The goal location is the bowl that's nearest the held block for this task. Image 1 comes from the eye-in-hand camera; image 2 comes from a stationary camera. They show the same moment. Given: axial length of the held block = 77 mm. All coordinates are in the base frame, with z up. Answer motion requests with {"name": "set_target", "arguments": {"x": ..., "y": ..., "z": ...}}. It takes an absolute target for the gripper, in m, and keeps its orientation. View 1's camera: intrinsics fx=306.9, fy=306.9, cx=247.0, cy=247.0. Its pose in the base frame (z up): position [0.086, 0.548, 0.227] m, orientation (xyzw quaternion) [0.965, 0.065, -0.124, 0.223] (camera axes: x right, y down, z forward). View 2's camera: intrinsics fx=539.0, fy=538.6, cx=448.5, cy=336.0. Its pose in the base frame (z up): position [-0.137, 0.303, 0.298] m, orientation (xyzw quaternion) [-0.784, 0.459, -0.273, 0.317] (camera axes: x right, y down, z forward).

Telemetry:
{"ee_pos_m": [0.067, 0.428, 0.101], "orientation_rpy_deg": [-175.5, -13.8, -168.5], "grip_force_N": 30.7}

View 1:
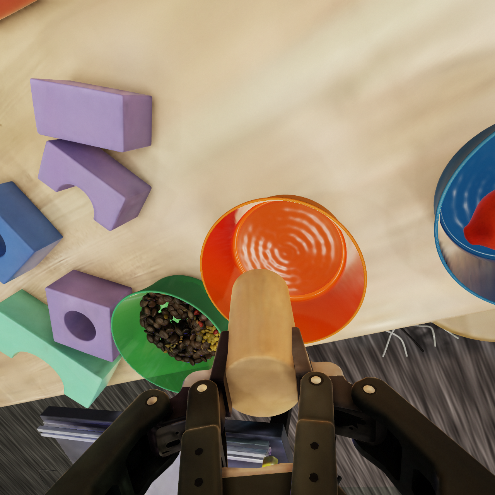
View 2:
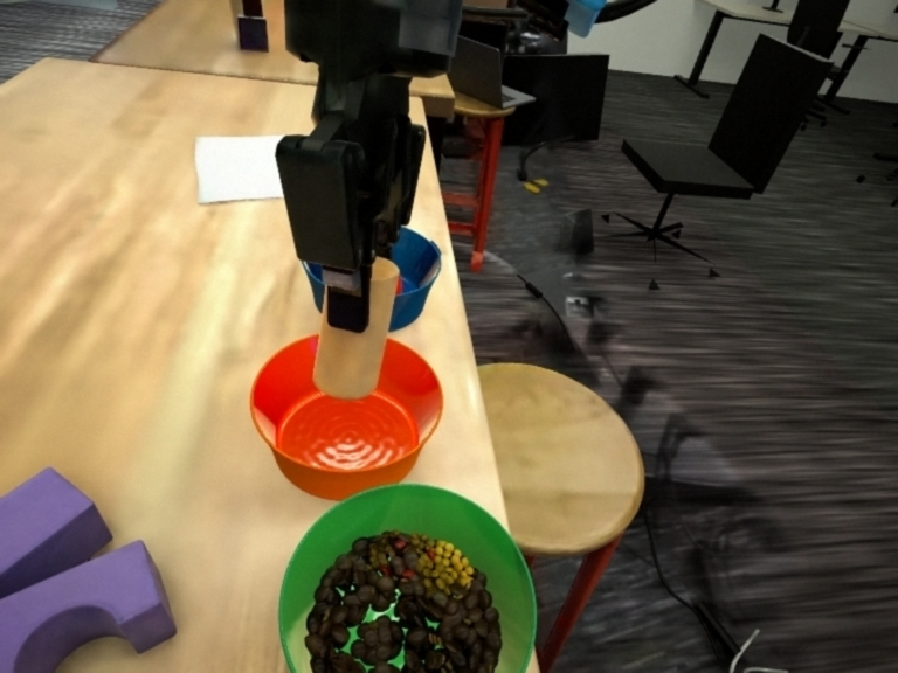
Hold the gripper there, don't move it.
{"name": "set_target", "arguments": {"x": 0.067, "y": 0.428, "z": 0.101}}
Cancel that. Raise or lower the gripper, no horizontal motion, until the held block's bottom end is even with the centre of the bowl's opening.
{"name": "set_target", "arguments": {"x": 0.067, "y": 0.428, "z": 0.082}}
